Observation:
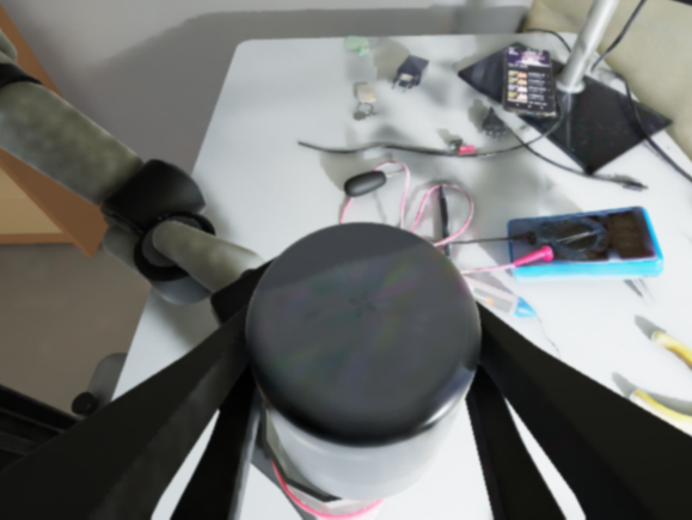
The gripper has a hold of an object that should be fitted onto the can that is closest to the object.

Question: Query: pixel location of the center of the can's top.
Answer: [336, 404]
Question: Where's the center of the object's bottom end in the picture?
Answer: [362, 389]
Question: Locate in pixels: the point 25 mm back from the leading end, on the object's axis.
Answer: [362, 353]
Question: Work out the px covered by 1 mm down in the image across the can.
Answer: 3.6
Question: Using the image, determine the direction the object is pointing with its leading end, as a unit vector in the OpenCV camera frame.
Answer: [0.02, 0.74, 0.67]
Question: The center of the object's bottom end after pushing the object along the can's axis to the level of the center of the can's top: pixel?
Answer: [361, 394]
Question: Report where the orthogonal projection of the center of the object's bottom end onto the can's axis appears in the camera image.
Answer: [335, 399]
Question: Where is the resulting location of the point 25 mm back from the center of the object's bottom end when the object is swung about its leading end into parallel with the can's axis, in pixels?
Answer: [362, 362]
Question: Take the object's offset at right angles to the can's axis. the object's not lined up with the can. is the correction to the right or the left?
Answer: to the left
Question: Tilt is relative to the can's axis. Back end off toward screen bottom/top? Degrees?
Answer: Toward screen top, 5°
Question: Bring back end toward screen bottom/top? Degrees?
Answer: Toward screen bottom, 5°
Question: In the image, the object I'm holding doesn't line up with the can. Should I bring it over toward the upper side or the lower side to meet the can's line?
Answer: lower
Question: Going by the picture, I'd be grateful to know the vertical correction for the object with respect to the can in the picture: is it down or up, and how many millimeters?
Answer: Down, 2.8 mm
